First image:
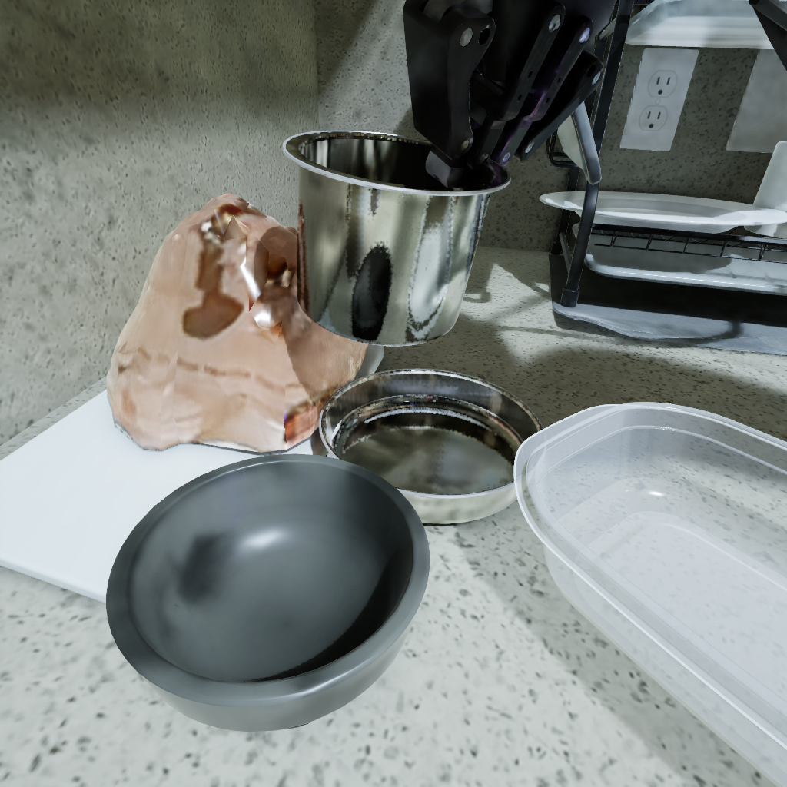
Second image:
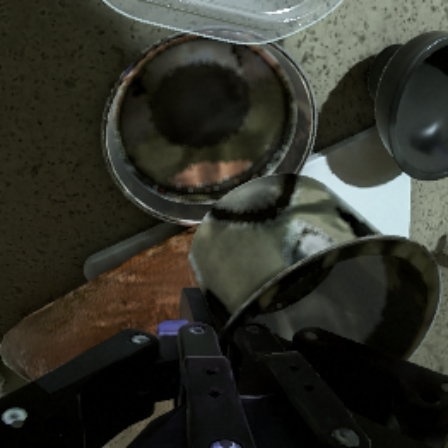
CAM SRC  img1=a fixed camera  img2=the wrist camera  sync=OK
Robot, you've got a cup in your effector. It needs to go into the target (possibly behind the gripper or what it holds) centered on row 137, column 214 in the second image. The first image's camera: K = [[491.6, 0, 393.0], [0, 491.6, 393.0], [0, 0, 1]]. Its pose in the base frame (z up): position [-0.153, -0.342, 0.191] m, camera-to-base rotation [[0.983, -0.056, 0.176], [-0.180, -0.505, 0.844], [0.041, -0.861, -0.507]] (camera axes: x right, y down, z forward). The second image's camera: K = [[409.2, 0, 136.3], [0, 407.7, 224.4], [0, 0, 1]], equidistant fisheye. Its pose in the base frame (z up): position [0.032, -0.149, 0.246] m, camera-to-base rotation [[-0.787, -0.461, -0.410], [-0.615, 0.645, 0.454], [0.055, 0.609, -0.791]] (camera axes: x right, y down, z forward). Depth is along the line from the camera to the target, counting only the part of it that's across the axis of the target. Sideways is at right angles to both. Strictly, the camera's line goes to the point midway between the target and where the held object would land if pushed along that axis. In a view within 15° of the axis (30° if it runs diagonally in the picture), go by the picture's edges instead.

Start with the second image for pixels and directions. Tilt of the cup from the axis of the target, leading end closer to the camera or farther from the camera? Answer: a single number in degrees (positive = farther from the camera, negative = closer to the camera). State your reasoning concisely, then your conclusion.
Leading end at x=270, y=249
50 mm back along its center line: x=308, y=311
If it were straight, that would be at x=302, y=324
The difference has a component of 8.0 px closer to the camera
At about 1.26 px/mm, that's 8.0 / 1.26 = 6.3 mm
Its rear end leans asin(6.3 / 50) = 7° that way, so its leading end points farther from the camera
=> 7
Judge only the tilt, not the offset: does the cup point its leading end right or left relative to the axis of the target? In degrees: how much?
left, 5°
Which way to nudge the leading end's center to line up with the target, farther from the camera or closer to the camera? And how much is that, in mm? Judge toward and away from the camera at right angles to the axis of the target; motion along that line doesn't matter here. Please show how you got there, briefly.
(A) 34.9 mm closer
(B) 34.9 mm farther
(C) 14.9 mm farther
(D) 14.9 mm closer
The second image: leading end at x=270, y=249, target at x=214, y=137
The first image: leading end at x=378, y=305, target at x=431, y=420
Let g be the gap along the axis, d the offset away from the second image's camera, and s the offset to the right in the second image
s ≈ 1.2 mm
In the second image it looks 63.9 mm out along the axis: 0.48 g + 0.88 d = 63.9
In the first image it looks 59.1 mm out along the axis: 0.84 g + 0.05 d - 0.55 s = 59.1
Solving: g = 69.1 mm, d = 34.9 mm
=> A
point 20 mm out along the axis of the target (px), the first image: x=434, y=391
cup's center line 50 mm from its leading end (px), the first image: x=391, y=212
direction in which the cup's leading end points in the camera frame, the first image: [-0.15, 0.79, 0.60]
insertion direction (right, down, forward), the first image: [-0.04, 0.86, 0.51]
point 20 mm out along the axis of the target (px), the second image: x=221, y=152
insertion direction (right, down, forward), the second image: [-0.05, -0.61, 0.79]
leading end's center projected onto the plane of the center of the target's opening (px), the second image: x=237, y=179
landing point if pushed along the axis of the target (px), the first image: x=375, y=413
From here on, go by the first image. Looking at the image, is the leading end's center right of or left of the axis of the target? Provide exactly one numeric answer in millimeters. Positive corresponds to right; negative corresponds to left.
-34.7
